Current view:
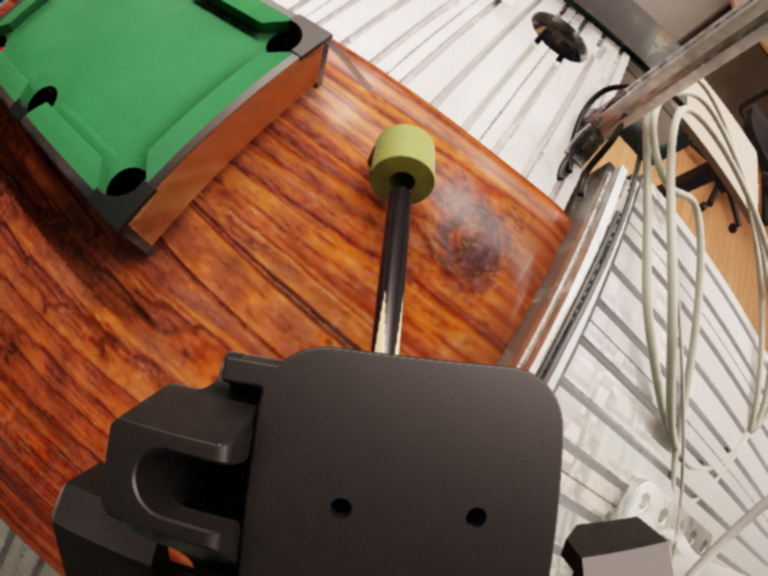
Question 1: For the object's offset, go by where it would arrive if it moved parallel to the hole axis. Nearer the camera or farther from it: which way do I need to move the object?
Nearer the camera.
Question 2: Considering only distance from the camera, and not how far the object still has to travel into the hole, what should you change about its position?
Move it closer to the camera
